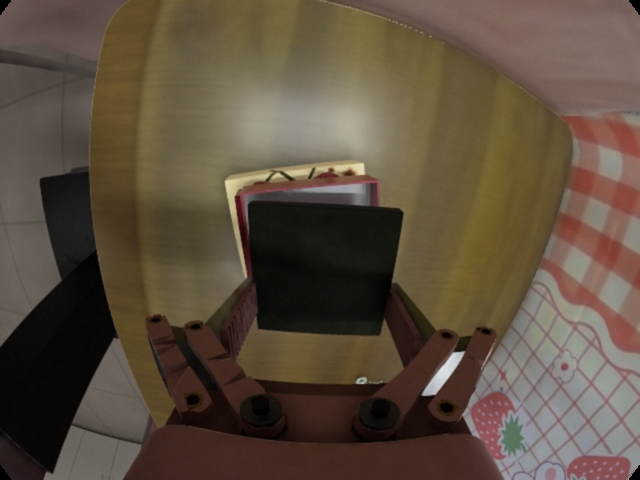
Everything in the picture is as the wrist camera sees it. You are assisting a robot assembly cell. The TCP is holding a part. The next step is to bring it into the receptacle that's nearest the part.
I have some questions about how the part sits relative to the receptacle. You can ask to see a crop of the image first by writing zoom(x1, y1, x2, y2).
zoom(190, 140, 420, 370)
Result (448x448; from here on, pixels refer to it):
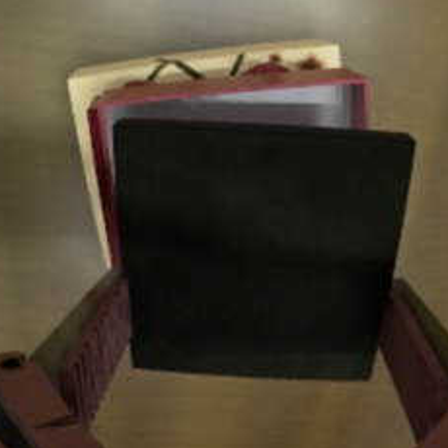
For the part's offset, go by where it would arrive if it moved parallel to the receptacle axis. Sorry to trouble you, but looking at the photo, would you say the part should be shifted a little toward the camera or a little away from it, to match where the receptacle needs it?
toward
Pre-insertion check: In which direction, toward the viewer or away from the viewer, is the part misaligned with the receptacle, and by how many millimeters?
Away from the viewer, 3.5 mm
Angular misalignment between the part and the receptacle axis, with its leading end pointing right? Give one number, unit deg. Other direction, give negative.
11.8
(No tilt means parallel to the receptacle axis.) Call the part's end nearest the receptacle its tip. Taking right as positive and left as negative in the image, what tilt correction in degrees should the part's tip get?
-11.8°
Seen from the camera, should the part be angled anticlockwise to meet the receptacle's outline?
Yes
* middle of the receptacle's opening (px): (245, 220)
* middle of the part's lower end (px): (257, 258)
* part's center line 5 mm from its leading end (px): (257, 267)
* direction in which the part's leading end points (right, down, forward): [0.04, -0.39, 0.92]
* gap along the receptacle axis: 18.5 mm
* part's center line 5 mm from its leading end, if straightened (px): (260, 266)
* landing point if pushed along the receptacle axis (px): (247, 230)
